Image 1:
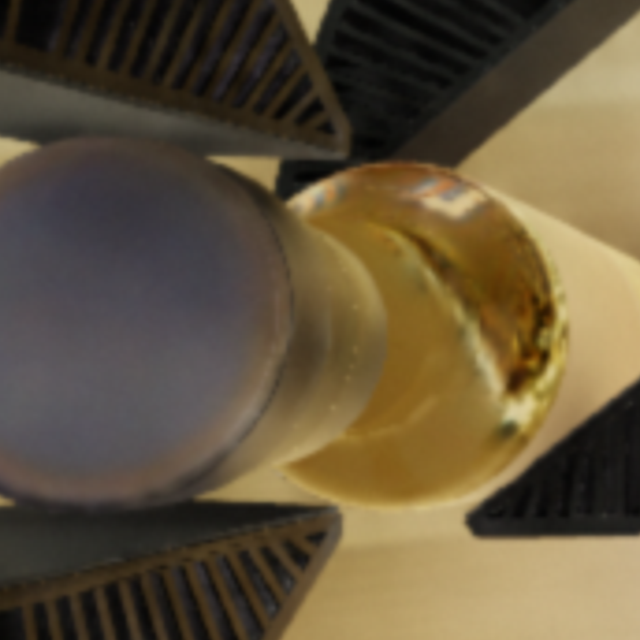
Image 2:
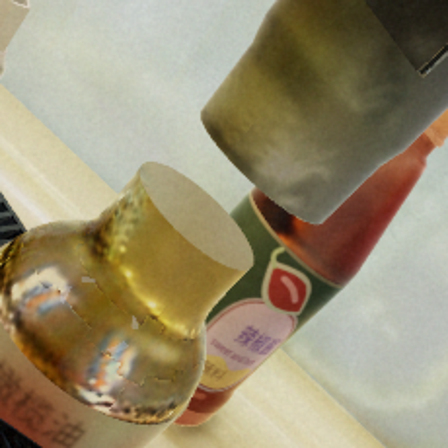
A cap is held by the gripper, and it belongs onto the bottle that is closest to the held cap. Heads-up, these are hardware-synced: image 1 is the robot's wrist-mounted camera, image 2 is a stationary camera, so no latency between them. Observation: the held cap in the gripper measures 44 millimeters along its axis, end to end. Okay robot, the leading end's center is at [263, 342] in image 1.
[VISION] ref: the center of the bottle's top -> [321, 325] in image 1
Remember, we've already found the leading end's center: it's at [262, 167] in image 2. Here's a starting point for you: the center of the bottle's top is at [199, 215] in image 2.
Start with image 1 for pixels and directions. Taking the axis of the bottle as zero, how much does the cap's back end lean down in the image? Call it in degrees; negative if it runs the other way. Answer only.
0
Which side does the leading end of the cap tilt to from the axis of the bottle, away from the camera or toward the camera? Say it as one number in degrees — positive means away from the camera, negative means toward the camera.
1
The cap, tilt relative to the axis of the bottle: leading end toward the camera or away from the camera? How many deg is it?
Away, 1°
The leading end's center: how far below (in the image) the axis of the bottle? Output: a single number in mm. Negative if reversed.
3
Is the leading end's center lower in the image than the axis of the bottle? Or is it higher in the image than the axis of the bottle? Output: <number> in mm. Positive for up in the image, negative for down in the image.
-3
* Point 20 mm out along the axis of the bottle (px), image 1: [261, 315]
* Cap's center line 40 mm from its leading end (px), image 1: [118, 329]
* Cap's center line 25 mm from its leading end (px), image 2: [375, 38]
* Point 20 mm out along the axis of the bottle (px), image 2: [281, 122]
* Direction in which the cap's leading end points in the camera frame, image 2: [-0.64, 0.63, 0.44]
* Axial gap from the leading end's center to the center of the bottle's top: 12 mm
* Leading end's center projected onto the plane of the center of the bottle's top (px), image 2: [213, 222]
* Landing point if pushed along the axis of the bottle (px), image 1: [301, 346]
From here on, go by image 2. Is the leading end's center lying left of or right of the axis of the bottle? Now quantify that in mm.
Right, 2 mm
